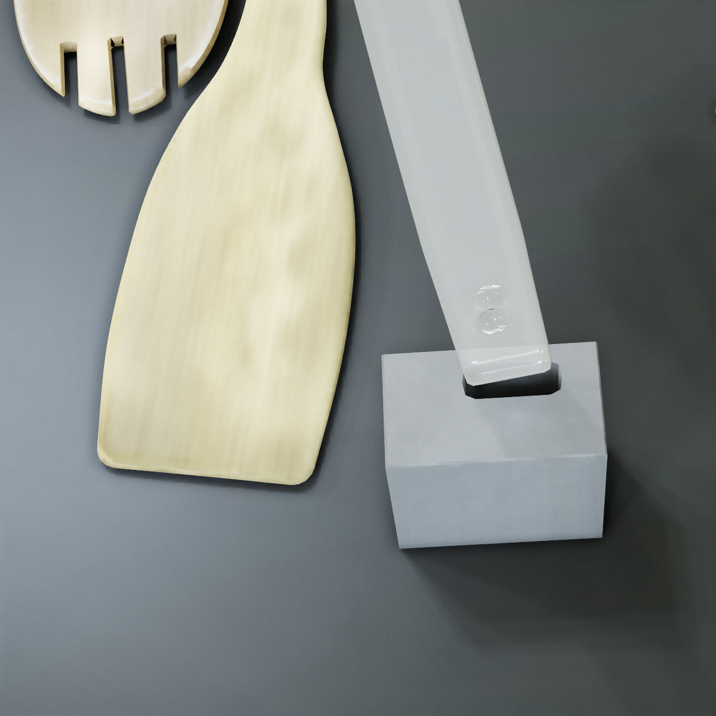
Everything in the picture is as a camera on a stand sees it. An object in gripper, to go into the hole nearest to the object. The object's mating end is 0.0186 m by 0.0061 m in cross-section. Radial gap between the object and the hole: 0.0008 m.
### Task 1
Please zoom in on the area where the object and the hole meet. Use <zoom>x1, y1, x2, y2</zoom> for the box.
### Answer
<zoom>330, 210, 640, 520</zoom>
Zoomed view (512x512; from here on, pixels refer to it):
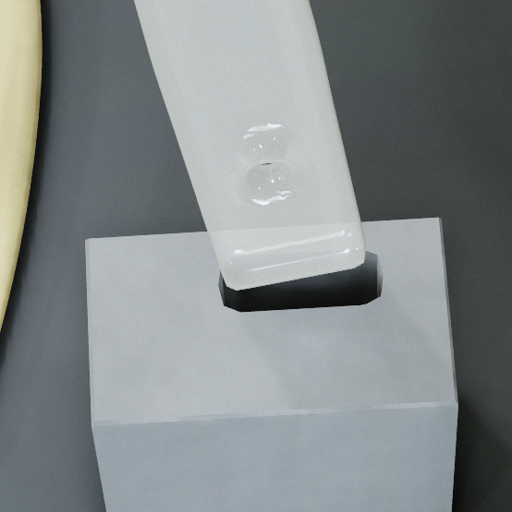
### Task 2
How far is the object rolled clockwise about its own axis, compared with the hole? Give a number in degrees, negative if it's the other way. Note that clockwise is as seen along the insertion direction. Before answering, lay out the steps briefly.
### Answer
Across its bottom, its midline runs from (225, 281) to (367, 253)
Matched to the hole, that would run from (224, 277) to (368, 256)
So it's rolled about 4° counterclockwise
So: -4
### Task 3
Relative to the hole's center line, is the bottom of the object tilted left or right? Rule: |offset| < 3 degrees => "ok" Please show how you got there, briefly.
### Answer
Bottom at (296, 267)
30 mm back along its center line: (250, 109)
If it were straight, that would be at (291, 147)
The difference has a component of 40.5 px left
At about 8.81 px/mm, that's 40.5 / 8.81 = 4.6 mm
Its rear end leans asin(4.6 / 30) = 9° that way, so its bottom points right
So: Right
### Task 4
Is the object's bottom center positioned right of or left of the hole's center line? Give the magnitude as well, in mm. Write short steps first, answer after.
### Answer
Bottom at (296, 267), hole at (300, 280)
Gap along the axis ≈ 3.5 mm
Pushed straight in, it lands at (296, 280)
Its miss has a component of 3.9 px left
Scale that way ≈ 8.21 px/mm
Offset = 3.9 / 8.21 = 0.5 mm
So: Left, 0.5 mm
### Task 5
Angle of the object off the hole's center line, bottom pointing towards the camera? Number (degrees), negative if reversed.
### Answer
+11
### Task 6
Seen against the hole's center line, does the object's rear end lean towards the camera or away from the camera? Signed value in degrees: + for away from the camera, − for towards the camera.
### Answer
+11
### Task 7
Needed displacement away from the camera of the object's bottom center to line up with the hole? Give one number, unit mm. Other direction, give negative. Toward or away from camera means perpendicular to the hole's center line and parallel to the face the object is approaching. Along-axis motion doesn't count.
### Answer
-0.1
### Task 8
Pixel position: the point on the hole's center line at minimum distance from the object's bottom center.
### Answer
(300, 267)
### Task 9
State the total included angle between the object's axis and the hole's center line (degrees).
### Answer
14 degrees
